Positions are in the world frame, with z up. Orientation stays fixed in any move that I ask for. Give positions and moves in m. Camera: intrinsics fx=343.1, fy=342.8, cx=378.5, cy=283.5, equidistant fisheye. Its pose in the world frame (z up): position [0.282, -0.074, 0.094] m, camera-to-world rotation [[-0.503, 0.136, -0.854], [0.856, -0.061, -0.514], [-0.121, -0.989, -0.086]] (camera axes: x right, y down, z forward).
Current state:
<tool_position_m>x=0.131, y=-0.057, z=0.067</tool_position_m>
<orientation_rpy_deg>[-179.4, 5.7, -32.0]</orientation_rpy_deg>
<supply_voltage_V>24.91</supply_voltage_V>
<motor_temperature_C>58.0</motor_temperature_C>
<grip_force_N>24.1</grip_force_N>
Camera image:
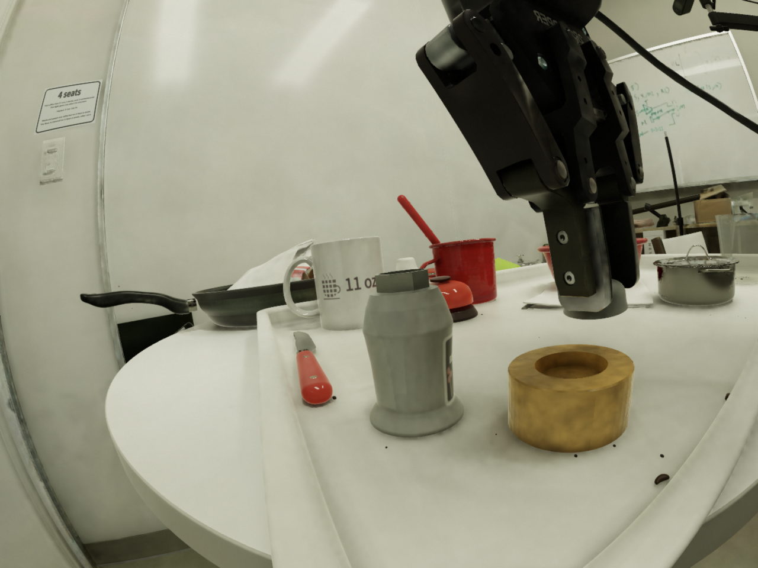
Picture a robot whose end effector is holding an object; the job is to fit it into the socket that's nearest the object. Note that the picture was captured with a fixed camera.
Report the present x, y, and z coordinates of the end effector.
x=0.131, y=-0.057, z=0.067
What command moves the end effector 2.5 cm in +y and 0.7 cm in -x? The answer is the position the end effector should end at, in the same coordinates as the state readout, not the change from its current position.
x=0.124, y=-0.032, z=0.067
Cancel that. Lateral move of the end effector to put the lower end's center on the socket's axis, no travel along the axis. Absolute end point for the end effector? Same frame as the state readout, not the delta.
x=0.148, y=-0.068, z=0.067
